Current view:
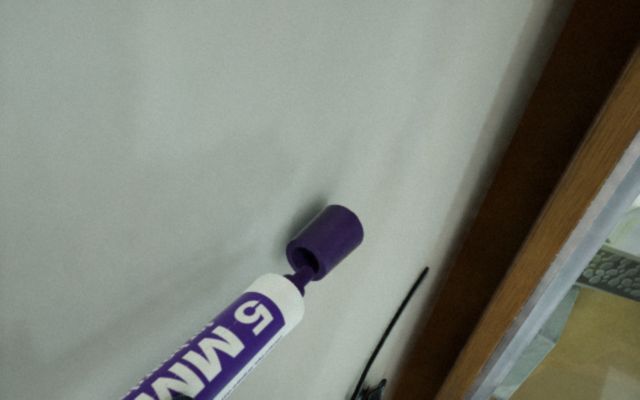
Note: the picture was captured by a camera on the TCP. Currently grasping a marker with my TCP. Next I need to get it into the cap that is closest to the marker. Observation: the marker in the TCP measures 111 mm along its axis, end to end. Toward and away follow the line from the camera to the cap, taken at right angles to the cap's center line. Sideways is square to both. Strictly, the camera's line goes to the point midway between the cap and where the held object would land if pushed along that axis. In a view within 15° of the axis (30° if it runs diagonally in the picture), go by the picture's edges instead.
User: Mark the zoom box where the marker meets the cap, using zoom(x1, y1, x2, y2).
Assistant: zoom(230, 180, 390, 340)
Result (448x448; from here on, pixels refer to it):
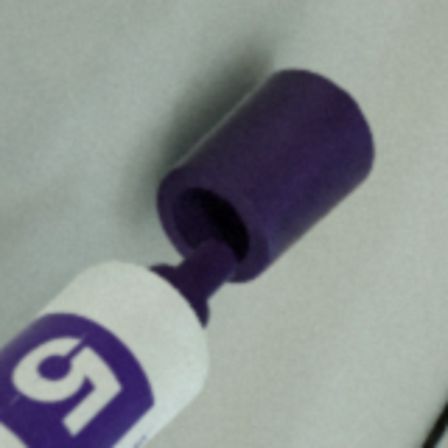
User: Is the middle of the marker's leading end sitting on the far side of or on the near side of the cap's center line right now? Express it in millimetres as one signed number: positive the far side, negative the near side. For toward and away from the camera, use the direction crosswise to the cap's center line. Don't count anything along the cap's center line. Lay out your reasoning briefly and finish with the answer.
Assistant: Leading end at (226, 250), cap at (210, 227)
Gap along the axis ≈ 7.9 mm
Pushed straight in, it lands at (264, 213)
Its miss has a component of 48.7 px to the near side
Scale that way ≈ 5.46 px/mm
Offset = 48.7 / 5.46 = 8.9 mm
Answer: -8.9
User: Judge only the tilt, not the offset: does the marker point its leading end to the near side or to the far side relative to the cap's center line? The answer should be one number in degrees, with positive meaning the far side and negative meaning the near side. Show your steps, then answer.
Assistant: If it were straight, the marker would be seen about 51° from end-on
It's seen about 41° from end-on
Its rear end leans 51 - 41 = 10° to the near side, so its leading end points to the far side
Answer: 10
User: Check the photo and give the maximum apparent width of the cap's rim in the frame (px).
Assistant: 93 px
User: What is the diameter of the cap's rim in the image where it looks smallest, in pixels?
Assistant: 59 px
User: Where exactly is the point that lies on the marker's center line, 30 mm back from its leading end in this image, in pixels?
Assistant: (78, 391)
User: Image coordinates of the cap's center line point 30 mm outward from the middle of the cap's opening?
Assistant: (50, 376)
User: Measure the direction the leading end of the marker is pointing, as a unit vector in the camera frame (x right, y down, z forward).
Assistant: [0.46, -0.35, 0.82]
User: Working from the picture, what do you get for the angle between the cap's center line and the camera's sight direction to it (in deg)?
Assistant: 51°
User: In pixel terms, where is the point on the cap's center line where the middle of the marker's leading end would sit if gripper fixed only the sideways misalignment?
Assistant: (171, 263)
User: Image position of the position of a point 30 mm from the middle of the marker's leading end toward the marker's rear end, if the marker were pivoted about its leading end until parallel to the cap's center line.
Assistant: (55, 415)
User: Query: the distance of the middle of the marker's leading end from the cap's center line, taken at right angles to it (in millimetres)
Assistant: 9.5 mm
